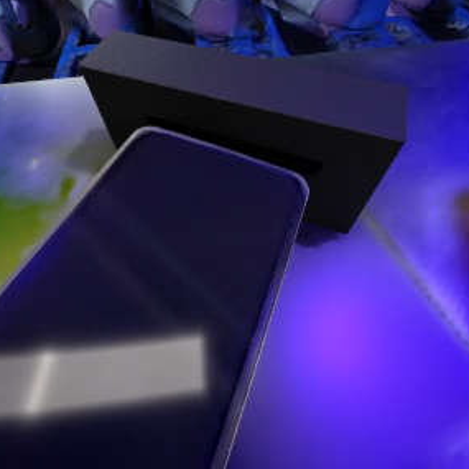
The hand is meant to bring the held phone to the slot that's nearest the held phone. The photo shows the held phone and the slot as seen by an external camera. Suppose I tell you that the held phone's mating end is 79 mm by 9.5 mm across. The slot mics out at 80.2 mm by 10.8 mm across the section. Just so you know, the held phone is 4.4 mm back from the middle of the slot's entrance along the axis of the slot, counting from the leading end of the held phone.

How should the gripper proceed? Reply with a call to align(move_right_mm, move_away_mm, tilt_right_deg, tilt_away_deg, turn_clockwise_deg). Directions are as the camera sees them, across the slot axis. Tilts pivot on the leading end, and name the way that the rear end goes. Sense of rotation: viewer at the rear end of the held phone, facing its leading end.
align(0.9, -1.5, 4, 2, 0)
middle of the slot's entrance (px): (227, 144)
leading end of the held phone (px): (221, 153)
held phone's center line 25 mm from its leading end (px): (195, 198)
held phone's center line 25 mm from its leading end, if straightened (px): (198, 201)
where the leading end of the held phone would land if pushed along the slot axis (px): (225, 145)
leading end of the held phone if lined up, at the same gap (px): (224, 152)
